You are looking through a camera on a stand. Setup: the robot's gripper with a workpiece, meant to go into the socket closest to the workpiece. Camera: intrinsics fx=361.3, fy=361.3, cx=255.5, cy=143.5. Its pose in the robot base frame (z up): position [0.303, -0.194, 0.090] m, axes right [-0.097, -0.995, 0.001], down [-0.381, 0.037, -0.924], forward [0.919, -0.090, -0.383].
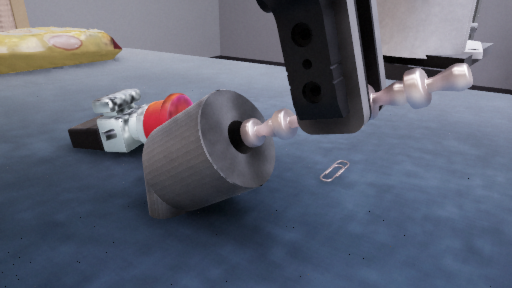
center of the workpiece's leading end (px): (249, 133)
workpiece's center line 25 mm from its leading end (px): (300, 120)
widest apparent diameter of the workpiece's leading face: 28 px
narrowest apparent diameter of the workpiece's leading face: 18 px
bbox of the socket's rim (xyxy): [227, 120, 253, 154]
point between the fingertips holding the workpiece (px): (341, 99)
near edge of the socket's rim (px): (230, 142)
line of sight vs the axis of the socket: 51°
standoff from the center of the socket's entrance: 2.3 mm
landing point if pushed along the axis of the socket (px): (245, 135)
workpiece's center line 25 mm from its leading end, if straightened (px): (298, 109)

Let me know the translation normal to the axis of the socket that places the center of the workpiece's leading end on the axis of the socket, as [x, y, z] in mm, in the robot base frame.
[-2.0, 1.7, 0.3]

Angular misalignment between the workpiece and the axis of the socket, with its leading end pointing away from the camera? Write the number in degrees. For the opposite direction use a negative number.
3

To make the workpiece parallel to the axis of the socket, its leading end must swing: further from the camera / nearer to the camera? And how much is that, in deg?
nearer, 3°

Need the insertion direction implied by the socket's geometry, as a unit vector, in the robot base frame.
[0.50, 0.67, -0.54]

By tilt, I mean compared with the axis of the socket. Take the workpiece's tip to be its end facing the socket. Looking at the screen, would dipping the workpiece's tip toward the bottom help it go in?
Yes

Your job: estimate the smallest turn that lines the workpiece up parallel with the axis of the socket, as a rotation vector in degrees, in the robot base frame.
[-6, 6, 3]

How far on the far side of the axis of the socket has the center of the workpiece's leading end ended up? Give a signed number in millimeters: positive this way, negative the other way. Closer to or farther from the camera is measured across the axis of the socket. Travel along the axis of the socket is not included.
2.7

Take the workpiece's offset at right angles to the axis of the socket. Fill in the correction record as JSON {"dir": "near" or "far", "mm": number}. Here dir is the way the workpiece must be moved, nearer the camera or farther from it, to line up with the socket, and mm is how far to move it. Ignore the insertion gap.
{"dir": "near", "mm": 2.7}
